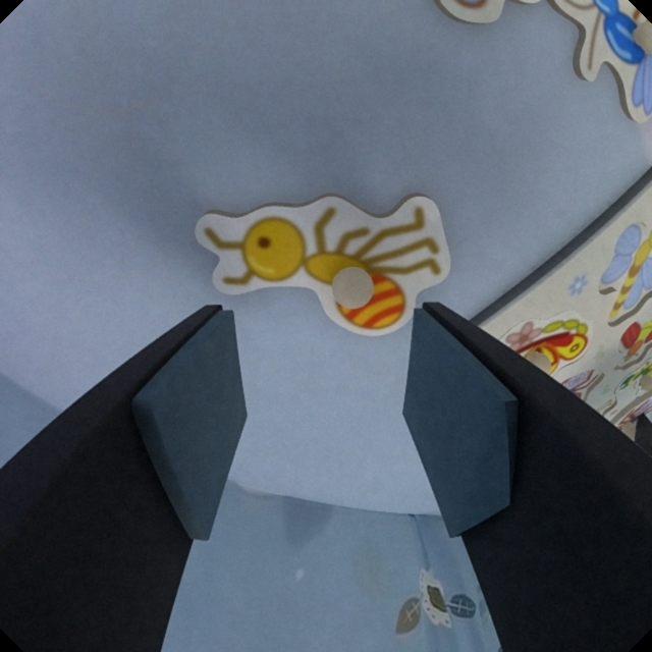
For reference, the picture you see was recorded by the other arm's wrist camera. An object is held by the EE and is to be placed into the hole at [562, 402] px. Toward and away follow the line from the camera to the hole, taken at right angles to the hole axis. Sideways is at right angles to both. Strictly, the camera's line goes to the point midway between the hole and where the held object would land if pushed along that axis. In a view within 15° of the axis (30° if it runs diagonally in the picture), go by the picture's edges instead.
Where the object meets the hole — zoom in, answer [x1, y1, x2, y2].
[422, 280, 652, 510]
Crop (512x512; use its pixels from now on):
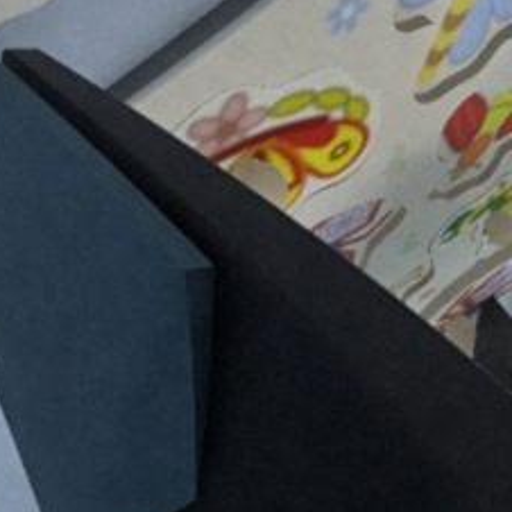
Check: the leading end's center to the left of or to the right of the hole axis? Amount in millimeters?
29.9 mm right
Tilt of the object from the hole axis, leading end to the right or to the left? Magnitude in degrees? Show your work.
Leading end at [447, 314]
10 mm back along its center line: [462, 346]
If it were straight, that would be at [462, 345]
The difference has a component of 0.4 px to the left
At about 3.68 px/mm, that's 0.4 / 3.68 = 0.1 mm
Its back end leans asin(0.1 / 10) = 1° that way, so its leading end points to the right
Answer: 1 degree right
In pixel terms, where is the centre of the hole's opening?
[312, 272]
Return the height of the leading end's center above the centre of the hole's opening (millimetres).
35.3
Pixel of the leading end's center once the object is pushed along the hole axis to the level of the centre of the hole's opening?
[391, 212]
